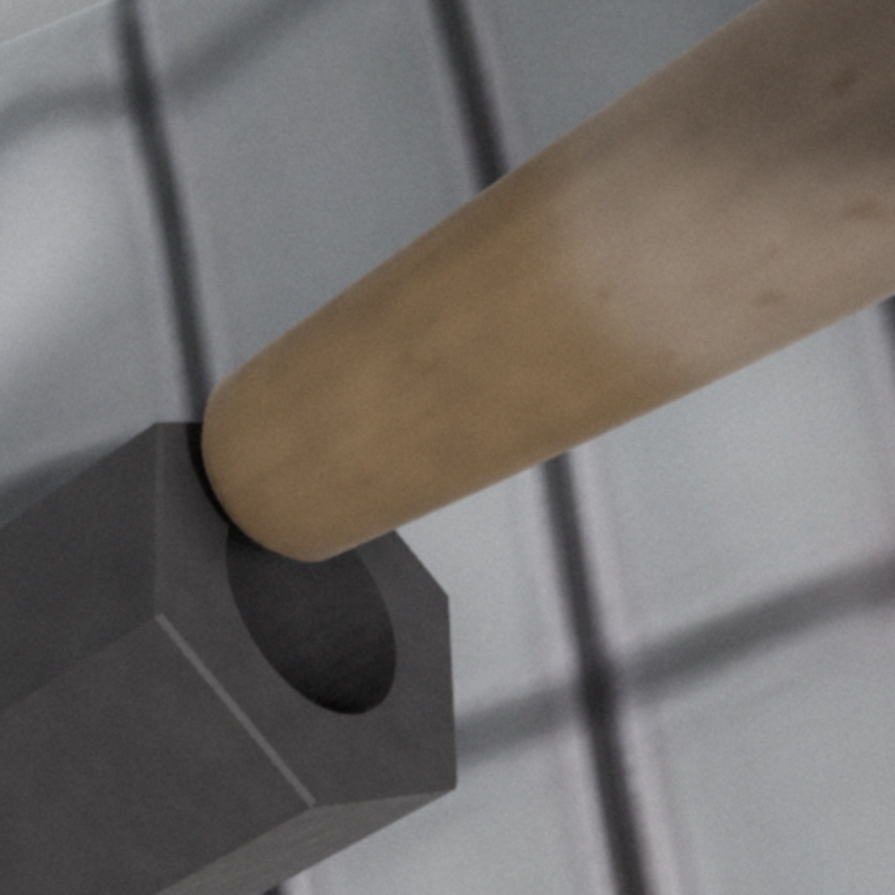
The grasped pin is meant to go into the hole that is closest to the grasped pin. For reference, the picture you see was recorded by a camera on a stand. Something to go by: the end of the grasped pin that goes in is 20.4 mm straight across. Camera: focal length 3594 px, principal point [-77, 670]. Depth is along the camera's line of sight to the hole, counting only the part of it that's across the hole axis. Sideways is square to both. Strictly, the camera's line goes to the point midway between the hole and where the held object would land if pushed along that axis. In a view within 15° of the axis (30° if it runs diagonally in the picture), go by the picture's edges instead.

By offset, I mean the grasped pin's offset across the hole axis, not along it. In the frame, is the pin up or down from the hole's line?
It's up from the line in the frame.
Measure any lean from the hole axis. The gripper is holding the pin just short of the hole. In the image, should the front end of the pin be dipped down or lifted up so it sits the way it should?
down
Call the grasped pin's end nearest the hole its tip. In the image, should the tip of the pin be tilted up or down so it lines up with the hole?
down
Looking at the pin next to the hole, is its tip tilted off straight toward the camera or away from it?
Its tip is tilted off away from the camera.
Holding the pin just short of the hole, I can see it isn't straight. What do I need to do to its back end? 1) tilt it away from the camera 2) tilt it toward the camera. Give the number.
1
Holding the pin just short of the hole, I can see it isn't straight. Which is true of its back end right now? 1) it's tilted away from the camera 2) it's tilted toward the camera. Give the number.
2
